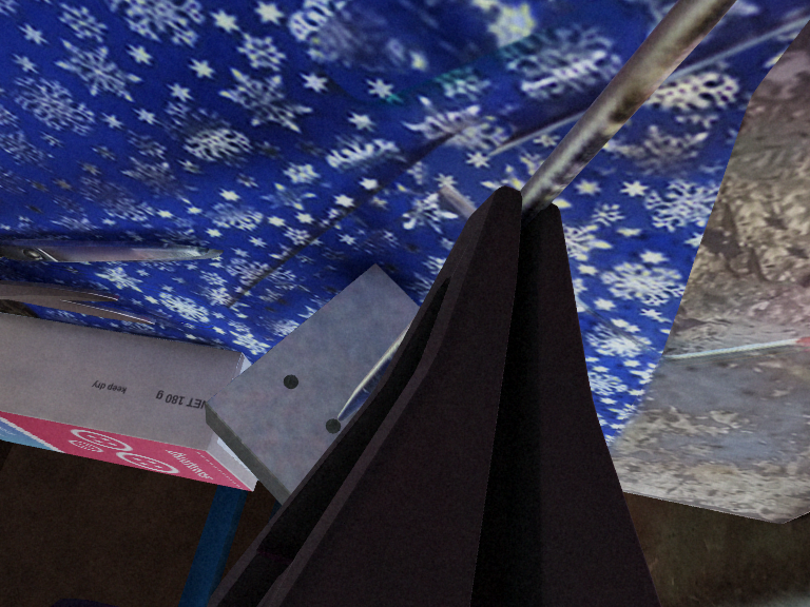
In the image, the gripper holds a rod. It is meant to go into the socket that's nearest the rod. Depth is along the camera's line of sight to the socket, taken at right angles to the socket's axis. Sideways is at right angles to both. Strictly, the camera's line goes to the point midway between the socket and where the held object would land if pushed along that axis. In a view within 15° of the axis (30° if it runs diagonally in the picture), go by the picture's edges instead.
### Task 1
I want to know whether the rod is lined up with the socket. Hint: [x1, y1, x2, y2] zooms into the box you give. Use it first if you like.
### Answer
[290, 360, 400, 470]
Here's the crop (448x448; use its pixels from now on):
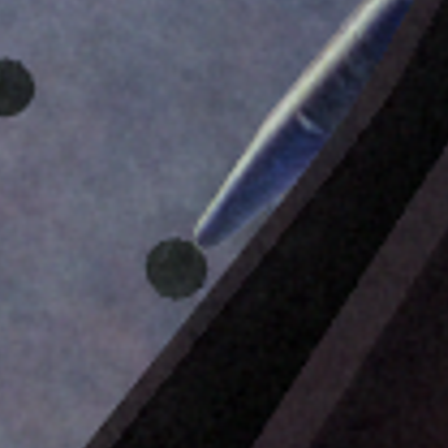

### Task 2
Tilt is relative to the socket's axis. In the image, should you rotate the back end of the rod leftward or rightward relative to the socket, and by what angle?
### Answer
Leftward, 3.1°

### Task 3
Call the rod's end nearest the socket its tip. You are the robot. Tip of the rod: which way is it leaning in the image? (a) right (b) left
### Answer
b

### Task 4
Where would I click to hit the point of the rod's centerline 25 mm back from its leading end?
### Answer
[280, 155]

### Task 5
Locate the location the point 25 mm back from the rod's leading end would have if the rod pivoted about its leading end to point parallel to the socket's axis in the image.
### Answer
[261, 148]

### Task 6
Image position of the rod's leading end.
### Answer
[205, 239]

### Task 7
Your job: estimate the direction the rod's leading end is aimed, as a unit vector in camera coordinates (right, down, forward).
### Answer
[-0.29, 0.38, 0.88]

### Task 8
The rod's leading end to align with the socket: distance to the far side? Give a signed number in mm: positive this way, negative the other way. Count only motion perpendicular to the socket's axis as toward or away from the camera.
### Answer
+2.7

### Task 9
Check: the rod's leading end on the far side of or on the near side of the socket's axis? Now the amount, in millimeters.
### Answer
2.7 mm to the near side

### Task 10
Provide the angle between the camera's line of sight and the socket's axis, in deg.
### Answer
16.2

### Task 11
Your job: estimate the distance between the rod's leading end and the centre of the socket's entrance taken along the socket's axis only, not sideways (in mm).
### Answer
20.1

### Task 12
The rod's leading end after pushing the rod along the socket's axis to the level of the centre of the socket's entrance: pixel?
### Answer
[168, 301]

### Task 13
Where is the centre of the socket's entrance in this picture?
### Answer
[176, 268]

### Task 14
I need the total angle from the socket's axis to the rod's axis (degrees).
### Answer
3.2
